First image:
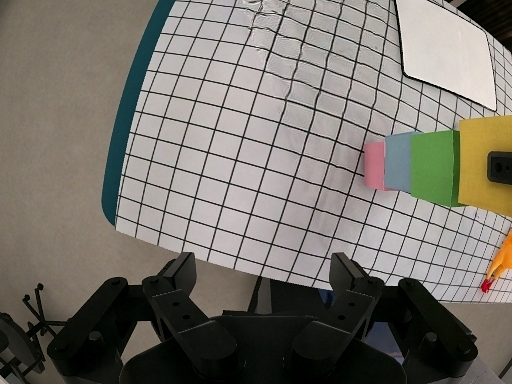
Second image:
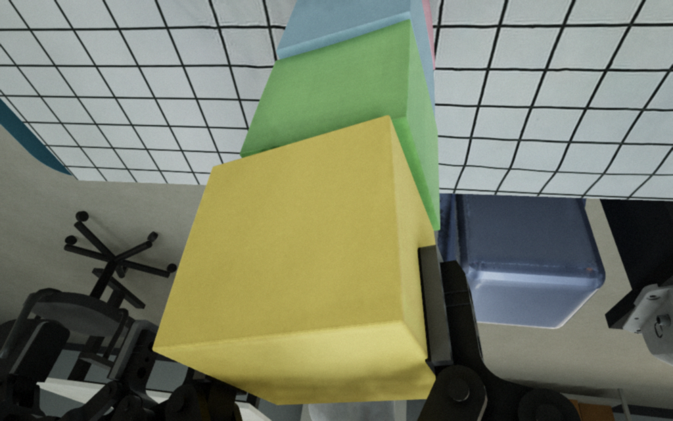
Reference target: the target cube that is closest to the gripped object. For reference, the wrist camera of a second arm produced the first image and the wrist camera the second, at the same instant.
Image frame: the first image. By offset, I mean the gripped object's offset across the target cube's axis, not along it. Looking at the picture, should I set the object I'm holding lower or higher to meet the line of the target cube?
lower
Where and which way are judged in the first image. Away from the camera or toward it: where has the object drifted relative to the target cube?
Toward it
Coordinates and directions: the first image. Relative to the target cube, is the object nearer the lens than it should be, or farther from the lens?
Nearer
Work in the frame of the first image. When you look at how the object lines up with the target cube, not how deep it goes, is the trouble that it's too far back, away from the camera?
No
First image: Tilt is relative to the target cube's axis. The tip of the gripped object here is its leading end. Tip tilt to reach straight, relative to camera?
5° away from the camera.
